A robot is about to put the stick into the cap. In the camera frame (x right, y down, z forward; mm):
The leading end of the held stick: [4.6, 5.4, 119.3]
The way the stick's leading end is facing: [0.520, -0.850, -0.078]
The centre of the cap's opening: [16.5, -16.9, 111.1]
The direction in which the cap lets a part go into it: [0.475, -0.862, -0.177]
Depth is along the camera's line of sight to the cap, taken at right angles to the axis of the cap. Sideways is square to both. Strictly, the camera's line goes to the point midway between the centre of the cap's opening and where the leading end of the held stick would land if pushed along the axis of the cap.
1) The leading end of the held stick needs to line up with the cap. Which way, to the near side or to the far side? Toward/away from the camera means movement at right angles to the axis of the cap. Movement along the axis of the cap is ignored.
near side
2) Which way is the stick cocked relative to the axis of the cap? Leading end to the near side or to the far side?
far side
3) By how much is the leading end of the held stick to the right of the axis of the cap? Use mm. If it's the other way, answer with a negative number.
0.1
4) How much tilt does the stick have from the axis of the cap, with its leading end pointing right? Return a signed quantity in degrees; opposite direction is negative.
2
